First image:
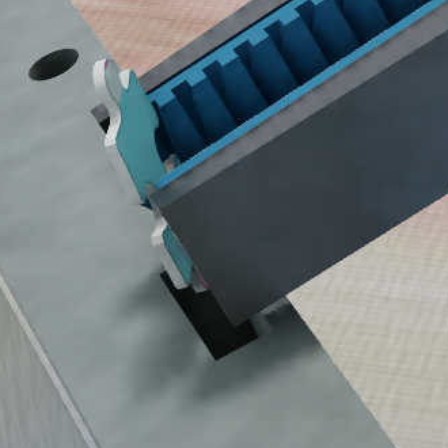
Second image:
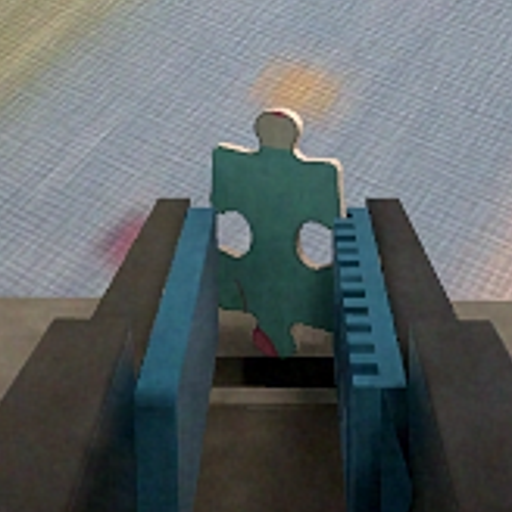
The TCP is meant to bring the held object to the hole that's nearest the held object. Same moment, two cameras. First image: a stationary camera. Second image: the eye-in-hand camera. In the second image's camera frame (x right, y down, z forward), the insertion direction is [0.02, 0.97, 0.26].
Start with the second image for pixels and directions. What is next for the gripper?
Twist the held object 24.2 degrees counterclockwise, as seen from its tail end. Then guide it straight in.

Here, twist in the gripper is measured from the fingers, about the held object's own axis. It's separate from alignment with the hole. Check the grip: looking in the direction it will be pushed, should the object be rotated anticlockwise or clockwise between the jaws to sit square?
It should be rotated anticlockwise between the jaws.
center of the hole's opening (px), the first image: (214, 301)
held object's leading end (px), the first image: (207, 284)
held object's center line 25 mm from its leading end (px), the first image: (115, 99)
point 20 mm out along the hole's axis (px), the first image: (143, 155)
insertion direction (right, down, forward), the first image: [0.35, 0.79, 0.50]
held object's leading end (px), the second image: (276, 355)
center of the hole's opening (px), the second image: (273, 371)
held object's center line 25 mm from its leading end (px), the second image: (275, 146)
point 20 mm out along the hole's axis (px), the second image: (271, 208)
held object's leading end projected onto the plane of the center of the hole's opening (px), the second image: (276, 372)
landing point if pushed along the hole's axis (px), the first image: (214, 299)
